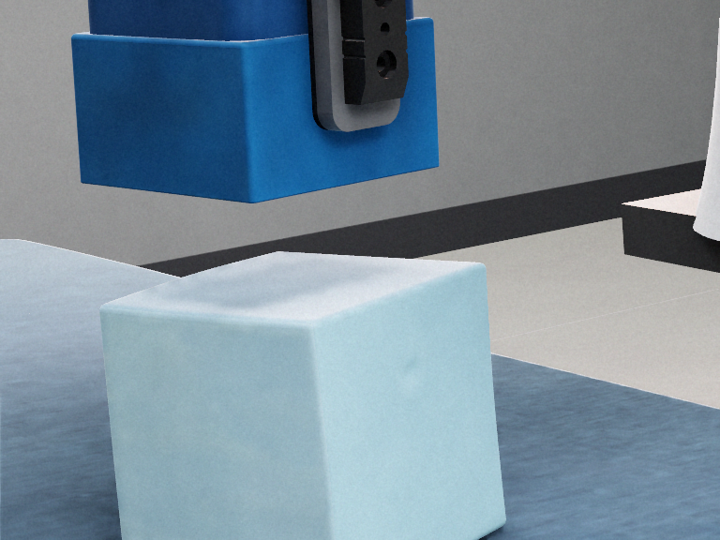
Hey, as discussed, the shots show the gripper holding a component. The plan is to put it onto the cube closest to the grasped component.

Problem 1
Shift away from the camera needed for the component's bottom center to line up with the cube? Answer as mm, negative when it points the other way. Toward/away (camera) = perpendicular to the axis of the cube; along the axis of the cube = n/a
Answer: -1.8
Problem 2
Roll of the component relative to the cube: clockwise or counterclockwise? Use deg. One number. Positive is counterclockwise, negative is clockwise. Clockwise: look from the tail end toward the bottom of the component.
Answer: -7.8
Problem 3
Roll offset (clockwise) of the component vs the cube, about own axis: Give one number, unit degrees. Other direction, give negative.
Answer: 7.8
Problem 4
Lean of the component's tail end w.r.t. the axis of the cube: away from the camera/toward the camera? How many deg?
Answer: Toward, 0.3°
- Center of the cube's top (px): (291, 279)
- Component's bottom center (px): (260, 174)
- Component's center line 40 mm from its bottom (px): (251, 9)
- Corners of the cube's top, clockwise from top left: (95, 301), (275, 247), (483, 258), (310, 317)
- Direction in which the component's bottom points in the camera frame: [0.05, 0.98, 0.19]
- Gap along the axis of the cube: 26.1 mm
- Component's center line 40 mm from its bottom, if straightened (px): (244, 9)
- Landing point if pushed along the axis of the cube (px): (269, 280)
